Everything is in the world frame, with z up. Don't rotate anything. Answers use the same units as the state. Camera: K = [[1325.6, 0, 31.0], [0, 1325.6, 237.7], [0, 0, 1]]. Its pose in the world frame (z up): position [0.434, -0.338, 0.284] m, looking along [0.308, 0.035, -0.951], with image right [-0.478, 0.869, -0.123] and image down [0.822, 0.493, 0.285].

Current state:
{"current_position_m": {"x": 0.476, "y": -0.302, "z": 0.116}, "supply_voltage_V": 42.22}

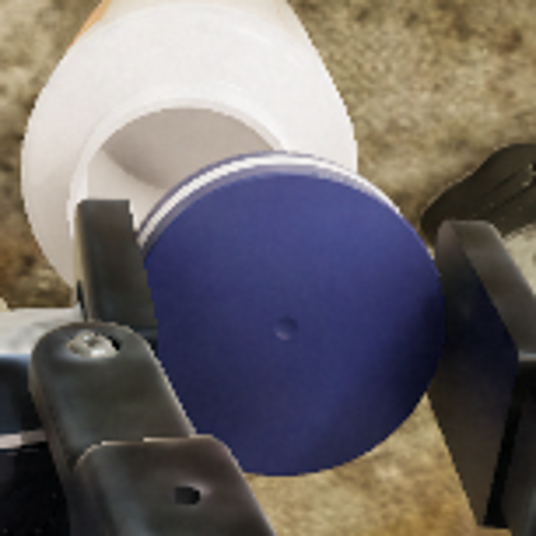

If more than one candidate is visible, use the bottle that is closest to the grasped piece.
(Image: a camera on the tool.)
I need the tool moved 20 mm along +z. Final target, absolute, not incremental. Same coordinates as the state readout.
{"x": 0.476, "y": -0.302, "z": 0.136}
